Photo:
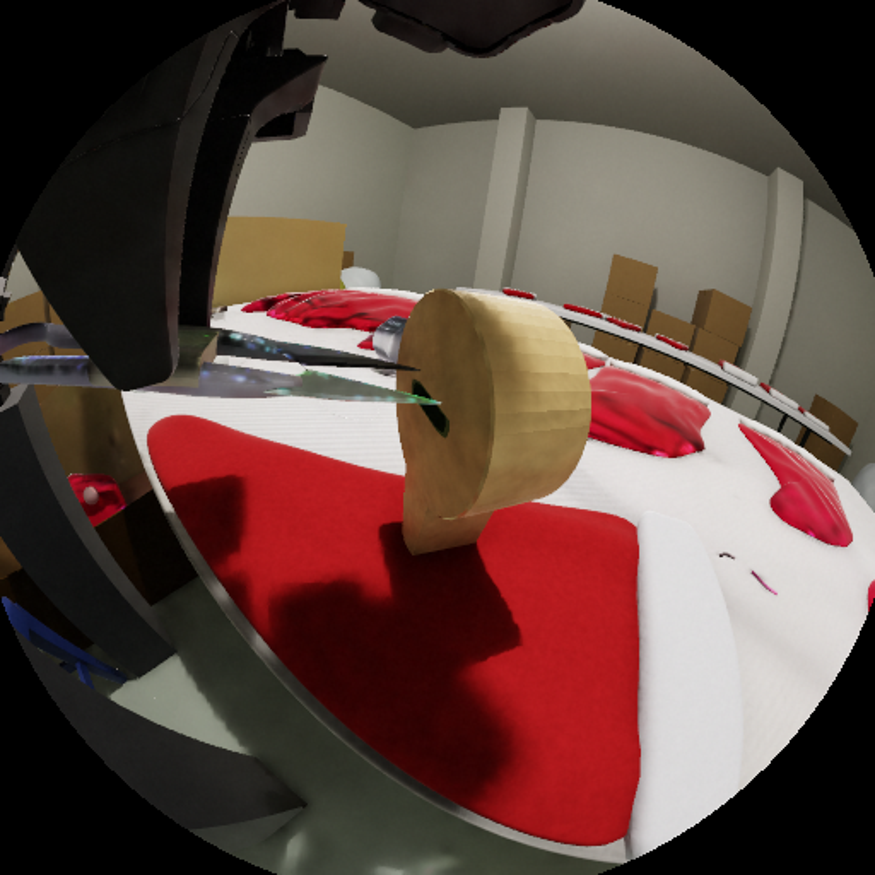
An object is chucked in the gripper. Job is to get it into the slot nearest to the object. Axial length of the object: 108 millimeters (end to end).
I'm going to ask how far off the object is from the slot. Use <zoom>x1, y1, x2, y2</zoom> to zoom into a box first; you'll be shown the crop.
<zoom>140, 190, 540, 590</zoom>
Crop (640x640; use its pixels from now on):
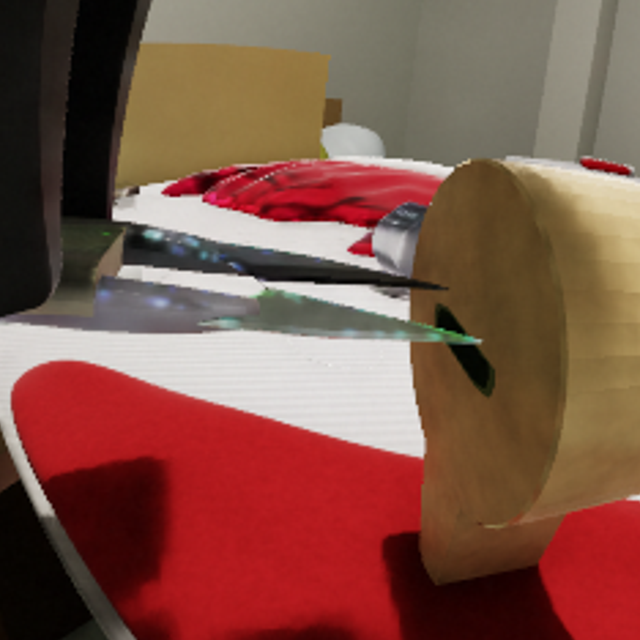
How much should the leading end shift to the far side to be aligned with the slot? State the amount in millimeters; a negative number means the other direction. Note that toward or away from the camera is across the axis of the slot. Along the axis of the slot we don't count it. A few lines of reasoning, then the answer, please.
Leading end at (471, 315), slot at (460, 344)
Gap along the axis ≈ 0.9 mm
Pushed straight in, it lands at (477, 315)
Its miss has a component of 18.0 px to the near side
Scale that way ≈ 2.65 px/mm
Offset = 18.0 / 2.65 = 6.8 mm
Answer: 6.8
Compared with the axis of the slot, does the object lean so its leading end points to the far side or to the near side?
Far side
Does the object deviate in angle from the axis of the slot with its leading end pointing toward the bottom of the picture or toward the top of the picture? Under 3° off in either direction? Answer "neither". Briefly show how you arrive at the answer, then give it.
Leading end at (471, 315)
50 mm back along its center line: (94, 267)
If it were straight, that would be at (103, 339)
The difference has a component of 67.5 px toward the top of the picture
At about 8.37 px/mm, that's 67.5 / 8.37 = 8.1 mm
Its rear end leans asin(8.1 / 50) = 9° that way, so its leading end points toward the bottom of the picture
Answer: Down
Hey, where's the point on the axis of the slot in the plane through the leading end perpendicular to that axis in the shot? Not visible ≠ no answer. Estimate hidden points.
(455, 344)
